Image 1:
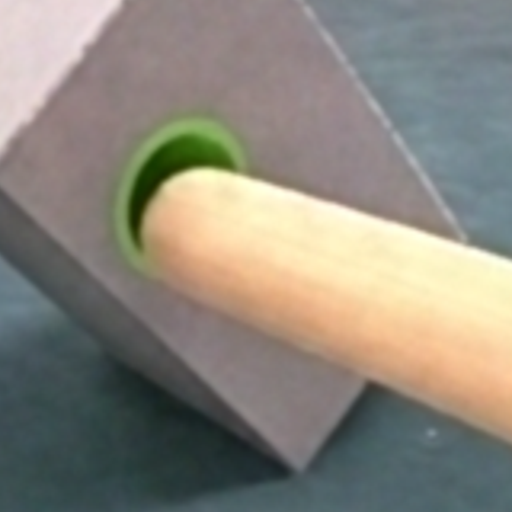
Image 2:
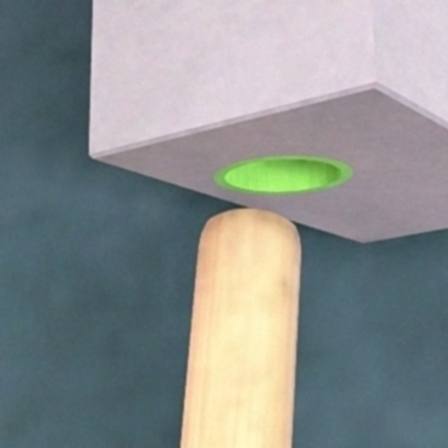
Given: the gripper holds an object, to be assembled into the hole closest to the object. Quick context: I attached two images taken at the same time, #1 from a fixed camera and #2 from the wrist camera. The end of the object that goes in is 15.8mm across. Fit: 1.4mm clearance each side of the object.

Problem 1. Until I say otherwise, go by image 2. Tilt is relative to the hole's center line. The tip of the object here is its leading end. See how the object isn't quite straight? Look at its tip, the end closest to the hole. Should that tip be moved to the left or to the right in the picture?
Left
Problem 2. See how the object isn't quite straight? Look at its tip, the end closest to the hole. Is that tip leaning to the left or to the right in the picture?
Right
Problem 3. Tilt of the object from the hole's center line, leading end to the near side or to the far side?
Far side
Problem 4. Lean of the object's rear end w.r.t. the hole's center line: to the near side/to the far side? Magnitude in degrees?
9° to the near side
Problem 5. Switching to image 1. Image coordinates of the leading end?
(185, 225)
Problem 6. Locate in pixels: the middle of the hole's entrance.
(184, 201)
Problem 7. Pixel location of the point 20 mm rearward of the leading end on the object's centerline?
(275, 258)
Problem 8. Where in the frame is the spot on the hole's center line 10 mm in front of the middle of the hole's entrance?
(233, 223)
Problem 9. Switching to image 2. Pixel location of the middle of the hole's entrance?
(283, 176)
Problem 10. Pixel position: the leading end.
(252, 219)
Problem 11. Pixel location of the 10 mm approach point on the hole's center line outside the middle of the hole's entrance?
(286, 239)
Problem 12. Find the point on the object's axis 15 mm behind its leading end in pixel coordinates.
(244, 314)
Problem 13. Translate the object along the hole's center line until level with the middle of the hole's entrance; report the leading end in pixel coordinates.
(251, 176)
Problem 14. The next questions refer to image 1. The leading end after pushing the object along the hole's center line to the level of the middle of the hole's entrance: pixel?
(153, 210)
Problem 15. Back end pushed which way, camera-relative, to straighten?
Away from the camera.
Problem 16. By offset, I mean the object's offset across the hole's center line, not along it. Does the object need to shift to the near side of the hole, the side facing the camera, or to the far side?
far
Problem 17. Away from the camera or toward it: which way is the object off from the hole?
toward
